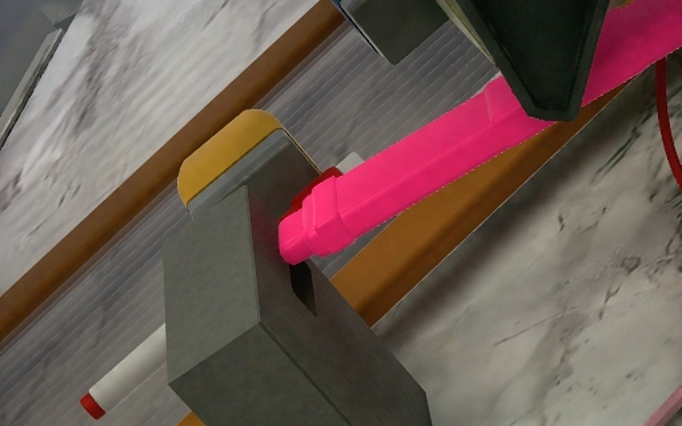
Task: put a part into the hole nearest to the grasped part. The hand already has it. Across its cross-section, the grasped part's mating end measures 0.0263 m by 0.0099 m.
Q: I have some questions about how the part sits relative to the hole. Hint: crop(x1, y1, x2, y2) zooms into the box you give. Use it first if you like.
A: crop(200, 0, 620, 420)
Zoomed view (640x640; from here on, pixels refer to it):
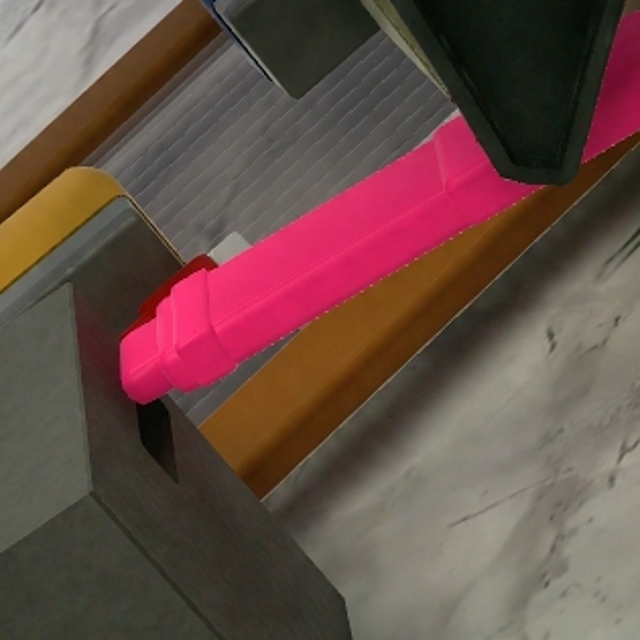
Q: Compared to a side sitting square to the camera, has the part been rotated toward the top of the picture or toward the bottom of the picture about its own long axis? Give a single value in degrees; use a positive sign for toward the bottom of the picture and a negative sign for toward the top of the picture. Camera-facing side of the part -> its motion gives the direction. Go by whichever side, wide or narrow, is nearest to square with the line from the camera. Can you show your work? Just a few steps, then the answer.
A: Across its leading end, its midline runs from [115, 361] to [136, 389]
Square to the camera, that would run from [116, 359] to [135, 391]
So it's rolled about 21° toward the bottom of the picture
Answer: 21
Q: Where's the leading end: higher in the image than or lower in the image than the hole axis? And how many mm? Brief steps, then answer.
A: Leading end at [125, 375], hole at [155, 426]
Gap along the axis ≈ 1.1 mm
Pushed straight in, it lands at [120, 379]
Its miss has a component of 58.3 px toward the top of the picture
Scale that way ≈ 5.86 px/mm
Offset = 58.3 / 5.86 = 9.9 mm
Answer: higher, 9.9 mm
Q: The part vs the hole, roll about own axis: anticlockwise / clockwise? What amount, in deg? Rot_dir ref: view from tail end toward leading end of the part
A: clockwise, 5 degrees
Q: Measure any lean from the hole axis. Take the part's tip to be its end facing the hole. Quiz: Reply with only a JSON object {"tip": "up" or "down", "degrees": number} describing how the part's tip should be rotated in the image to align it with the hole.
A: {"tip": "down", "degrees": 4}
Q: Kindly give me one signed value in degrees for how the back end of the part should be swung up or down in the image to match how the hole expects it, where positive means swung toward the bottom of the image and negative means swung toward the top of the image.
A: -4°
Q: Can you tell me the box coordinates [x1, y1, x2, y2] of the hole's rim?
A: [131, 366, 179, 488]
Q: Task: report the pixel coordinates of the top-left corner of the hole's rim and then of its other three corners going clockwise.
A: [131, 366], [168, 409], [179, 488], [140, 443]
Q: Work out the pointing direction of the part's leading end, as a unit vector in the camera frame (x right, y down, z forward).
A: [-0.84, 0.50, 0.19]
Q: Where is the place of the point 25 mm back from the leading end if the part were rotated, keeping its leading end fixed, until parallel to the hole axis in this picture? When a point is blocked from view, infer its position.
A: [244, 294]
